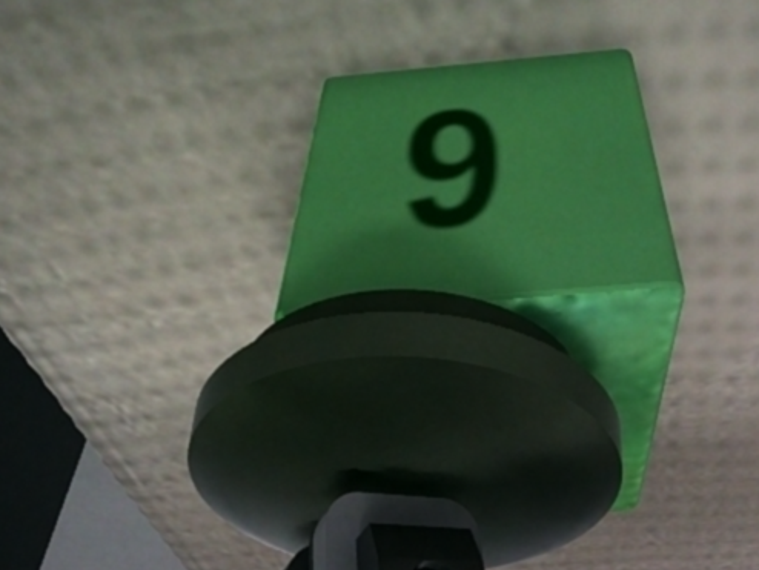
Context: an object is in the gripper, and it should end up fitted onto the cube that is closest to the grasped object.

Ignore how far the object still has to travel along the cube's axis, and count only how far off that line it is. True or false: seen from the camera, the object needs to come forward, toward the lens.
False

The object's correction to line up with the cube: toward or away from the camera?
Away

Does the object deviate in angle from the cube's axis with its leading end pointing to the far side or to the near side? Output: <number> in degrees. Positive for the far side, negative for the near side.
-1

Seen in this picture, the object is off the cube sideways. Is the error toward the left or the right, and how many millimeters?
Toward the left, 9.8 mm
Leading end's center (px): (412, 401)
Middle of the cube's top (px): (469, 430)
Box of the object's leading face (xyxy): [238, 289, 584, 485]
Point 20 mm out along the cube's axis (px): (468, 538)
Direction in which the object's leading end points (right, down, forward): [0.01, -0.72, 0.70]
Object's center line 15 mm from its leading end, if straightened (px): (407, 483)
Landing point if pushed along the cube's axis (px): (413, 391)
